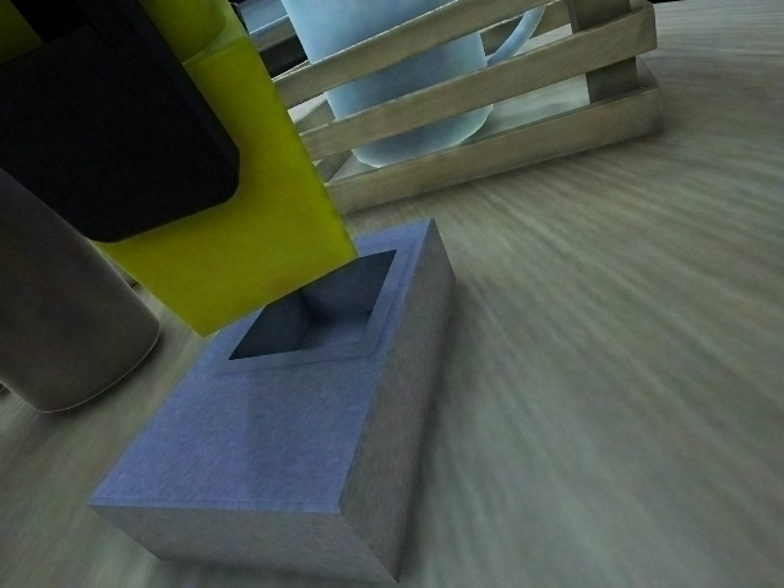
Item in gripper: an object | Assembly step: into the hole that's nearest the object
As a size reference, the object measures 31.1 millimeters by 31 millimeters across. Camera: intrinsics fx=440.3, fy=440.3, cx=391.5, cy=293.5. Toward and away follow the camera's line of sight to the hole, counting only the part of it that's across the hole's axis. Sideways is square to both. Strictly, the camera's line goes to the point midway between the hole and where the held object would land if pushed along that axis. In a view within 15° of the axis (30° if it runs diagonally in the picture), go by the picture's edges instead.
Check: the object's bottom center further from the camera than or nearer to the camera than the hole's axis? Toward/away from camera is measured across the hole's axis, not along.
nearer

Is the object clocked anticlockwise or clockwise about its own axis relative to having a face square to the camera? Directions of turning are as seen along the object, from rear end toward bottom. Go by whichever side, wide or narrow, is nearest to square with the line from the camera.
clockwise

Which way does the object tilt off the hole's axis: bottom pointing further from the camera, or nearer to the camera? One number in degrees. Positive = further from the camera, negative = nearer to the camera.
19

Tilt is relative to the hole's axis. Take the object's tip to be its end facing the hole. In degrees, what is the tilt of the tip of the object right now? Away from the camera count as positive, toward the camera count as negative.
+19°

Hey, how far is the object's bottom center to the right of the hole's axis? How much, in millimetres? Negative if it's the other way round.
-4

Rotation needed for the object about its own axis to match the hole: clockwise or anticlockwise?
clockwise
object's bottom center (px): [263, 245]
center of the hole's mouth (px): [317, 301]
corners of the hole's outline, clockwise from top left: [288, 273], [397, 248], [360, 341], [226, 360]
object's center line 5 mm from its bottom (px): [250, 227]
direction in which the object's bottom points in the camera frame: [0.27, 0.59, 0.76]
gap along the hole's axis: 19 mm
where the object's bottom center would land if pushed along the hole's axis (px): [307, 316]
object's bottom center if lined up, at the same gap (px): [276, 231]
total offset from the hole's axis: 5 mm
